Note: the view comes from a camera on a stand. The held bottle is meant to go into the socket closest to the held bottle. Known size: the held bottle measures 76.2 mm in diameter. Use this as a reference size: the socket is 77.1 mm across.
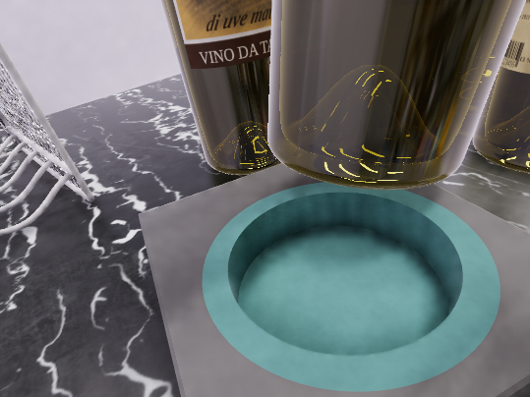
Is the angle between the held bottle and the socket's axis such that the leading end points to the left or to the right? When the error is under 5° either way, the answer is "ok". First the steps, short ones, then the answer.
Leading end at (357, 153)
30 mm back along its center line: (372, 74)
If it were straight, that would be at (360, 76)
The difference has a component of 12.7 px to the right
At about 2.89 px/mm, that's 12.7 / 2.89 = 4.4 mm
Its tail end leans asin(4.4 / 30) = 8° that way, so its leading end points to the left
=> left
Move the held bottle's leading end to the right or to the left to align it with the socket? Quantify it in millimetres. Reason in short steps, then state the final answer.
Leading end at (357, 153), socket at (335, 252)
Gap along the axis ≈ 14.5 mm
Pushed straight in, it lands at (355, 182)
Its miss has a component of 18.4 px to the right
Scale that way ≈ 2.58 px/mm
Offset = 18.4 / 2.58 = 7.1 mm
=> left, 7.1 mm
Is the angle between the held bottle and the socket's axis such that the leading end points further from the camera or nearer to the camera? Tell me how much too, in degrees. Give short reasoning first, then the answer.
If it were straight, the held bottle would be seen about 63° from end-on
It's seen about 70° from end-on
Its tail end leans 70 - 63 = 7° further from the camera, so its leading end points nearer to the camera
=> nearer, 7°
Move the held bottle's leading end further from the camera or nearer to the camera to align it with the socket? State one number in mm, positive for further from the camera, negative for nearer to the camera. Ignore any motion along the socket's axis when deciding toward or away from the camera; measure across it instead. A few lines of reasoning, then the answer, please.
Leading end at (357, 153), socket at (335, 252)
Gap along the axis ≈ 14.5 mm
Pushed straight in, it lands at (355, 182)
Its miss has a component of 68.9 px further from the camera
Scale that way ≈ 1.49 px/mm
Offset = 68.9 / 1.49 = 46.2 mm
=> -46.2
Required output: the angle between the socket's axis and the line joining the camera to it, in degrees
46°
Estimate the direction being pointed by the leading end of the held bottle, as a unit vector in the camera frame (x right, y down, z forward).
[-0.02, 0.82, 0.57]
